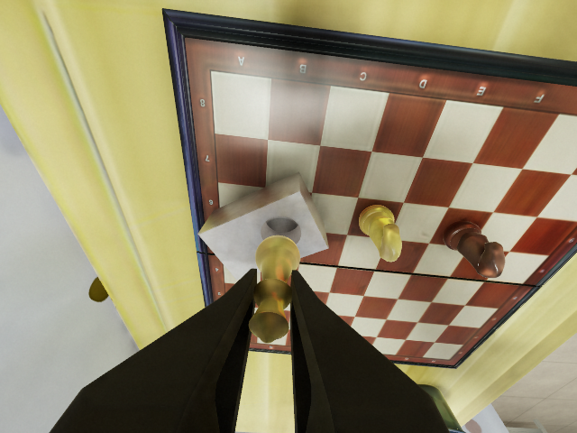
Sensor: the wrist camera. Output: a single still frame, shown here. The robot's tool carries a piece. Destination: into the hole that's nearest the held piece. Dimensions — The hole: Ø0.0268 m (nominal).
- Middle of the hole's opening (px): (281, 233)
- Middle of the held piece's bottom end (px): (278, 252)
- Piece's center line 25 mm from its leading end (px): (274, 281)
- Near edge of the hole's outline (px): (282, 216)
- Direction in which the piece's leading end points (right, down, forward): [0.03, -0.42, 0.91]
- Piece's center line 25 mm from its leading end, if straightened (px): (274, 285)
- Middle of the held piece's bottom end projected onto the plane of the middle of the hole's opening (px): (280, 235)
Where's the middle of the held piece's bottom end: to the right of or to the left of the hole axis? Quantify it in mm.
Left, 0.4 mm
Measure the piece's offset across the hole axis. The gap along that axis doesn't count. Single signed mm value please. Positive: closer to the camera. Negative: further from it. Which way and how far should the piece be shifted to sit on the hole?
1.7
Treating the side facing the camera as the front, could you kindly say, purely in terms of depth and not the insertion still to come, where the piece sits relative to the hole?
Behind it
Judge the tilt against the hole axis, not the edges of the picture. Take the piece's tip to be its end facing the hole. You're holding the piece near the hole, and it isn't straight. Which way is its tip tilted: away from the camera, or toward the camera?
away
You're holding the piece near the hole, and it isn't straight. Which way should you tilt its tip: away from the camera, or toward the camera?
toward
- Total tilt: 6°
